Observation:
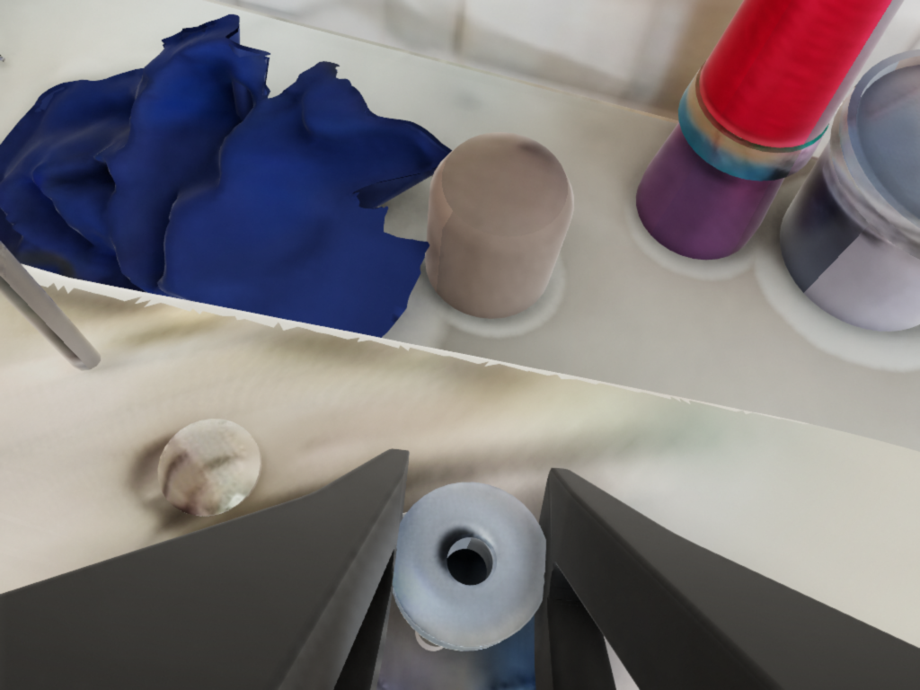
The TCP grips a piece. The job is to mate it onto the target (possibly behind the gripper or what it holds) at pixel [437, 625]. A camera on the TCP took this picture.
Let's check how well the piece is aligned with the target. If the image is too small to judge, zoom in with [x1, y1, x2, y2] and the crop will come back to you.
[340, 430, 600, 690]
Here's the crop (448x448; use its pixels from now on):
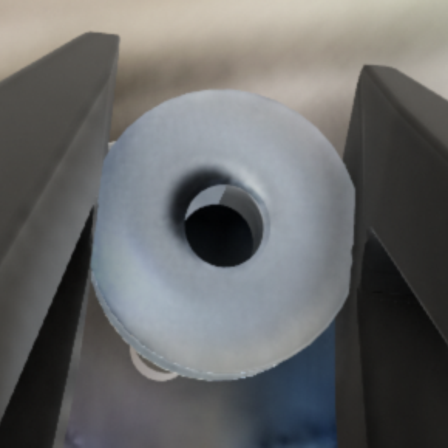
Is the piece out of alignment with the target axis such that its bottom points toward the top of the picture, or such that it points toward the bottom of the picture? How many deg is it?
0°
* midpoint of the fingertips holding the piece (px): (230, 118)
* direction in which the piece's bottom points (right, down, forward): [-0.07, 0.42, 0.90]
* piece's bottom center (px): (215, 242)
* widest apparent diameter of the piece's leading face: 266 px
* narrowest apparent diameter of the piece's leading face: 254 px
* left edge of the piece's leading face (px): (87, 241)
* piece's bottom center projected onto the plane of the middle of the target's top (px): (213, 246)
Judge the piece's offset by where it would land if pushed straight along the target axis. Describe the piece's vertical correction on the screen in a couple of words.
Move it down
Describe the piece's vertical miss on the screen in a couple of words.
Too far up
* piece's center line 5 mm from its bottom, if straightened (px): (221, 233)
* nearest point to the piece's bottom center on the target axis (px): (169, 333)
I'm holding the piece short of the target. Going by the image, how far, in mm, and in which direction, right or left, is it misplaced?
3.7 mm, right
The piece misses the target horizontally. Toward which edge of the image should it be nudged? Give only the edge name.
left
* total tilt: 0°
